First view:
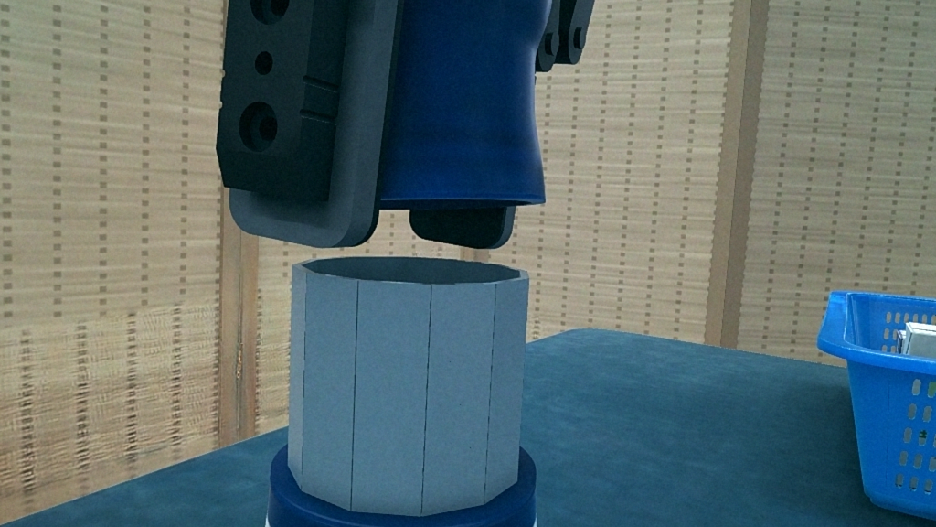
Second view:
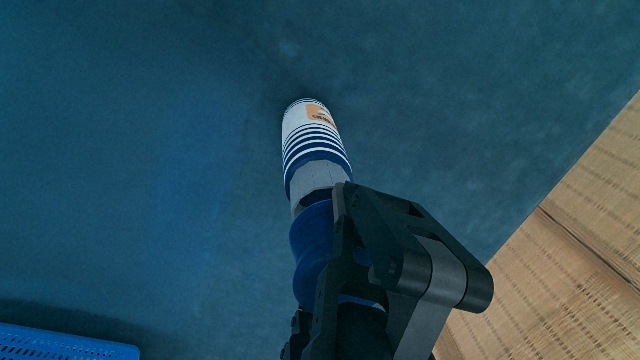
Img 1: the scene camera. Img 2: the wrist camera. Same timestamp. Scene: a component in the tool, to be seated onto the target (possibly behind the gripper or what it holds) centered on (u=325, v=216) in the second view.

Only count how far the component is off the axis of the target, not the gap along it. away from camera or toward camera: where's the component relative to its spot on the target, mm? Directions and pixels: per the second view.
away from camera, 4.9 mm
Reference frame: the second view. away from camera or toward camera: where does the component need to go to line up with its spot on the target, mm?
toward camera, 4.9 mm
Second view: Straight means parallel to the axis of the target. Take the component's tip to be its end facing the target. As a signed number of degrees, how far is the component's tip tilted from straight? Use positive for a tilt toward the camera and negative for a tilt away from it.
+3°
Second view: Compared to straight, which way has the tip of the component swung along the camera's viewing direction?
Toward the camera
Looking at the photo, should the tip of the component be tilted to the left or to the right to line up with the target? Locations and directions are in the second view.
To the right.
